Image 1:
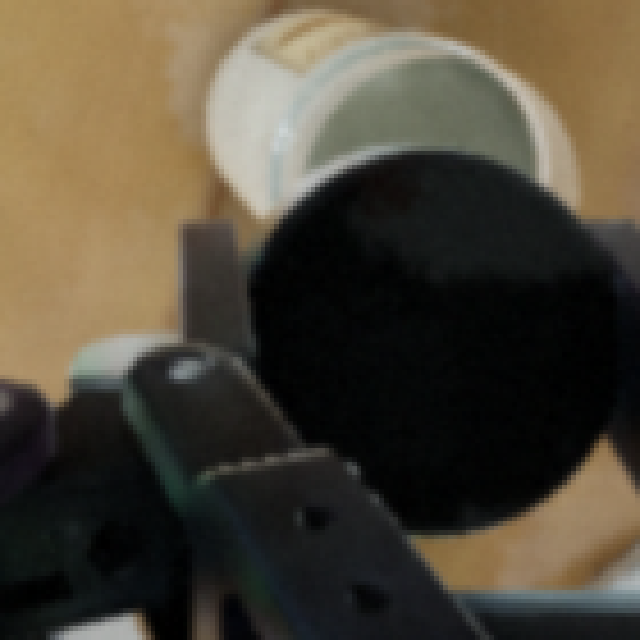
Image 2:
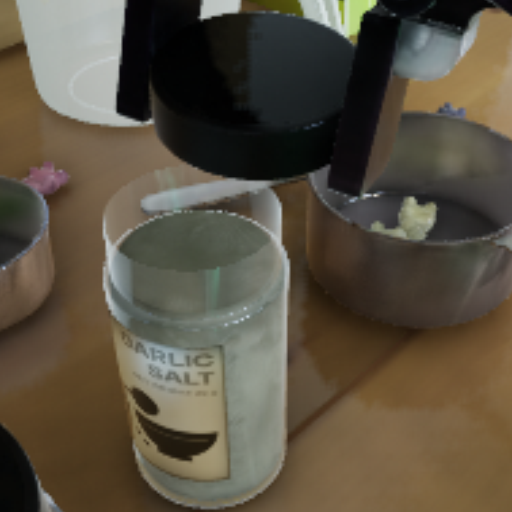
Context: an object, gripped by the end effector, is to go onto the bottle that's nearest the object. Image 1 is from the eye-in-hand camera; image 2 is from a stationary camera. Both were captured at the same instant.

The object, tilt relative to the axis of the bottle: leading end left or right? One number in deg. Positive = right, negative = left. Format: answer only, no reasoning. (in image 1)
5

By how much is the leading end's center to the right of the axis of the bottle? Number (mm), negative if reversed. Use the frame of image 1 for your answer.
-11

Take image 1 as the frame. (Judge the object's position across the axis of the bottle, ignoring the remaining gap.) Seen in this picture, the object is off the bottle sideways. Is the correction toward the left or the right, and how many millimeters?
Toward the right, 11 mm

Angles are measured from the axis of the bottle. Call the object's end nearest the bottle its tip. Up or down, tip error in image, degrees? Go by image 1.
Down 6°

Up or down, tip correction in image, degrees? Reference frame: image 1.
Up 6°

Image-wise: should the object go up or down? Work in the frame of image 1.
Up

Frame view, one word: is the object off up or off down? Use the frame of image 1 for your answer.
down

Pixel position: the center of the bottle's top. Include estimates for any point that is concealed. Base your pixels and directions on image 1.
[414, 181]

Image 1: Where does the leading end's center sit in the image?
[410, 325]

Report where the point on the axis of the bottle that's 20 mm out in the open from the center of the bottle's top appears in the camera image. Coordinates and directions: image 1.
[457, 207]

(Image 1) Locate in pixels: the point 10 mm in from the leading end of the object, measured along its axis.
[427, 341]

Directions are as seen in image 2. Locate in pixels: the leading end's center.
[257, 111]

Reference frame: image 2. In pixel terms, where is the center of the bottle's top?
[195, 257]

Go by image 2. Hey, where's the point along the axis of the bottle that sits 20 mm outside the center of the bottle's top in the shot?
[190, 187]

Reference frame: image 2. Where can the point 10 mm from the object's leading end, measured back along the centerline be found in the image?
[258, 72]

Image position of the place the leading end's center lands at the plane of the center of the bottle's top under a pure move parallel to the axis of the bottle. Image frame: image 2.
[259, 243]

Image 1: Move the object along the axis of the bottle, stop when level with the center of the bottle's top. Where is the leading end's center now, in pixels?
[341, 257]
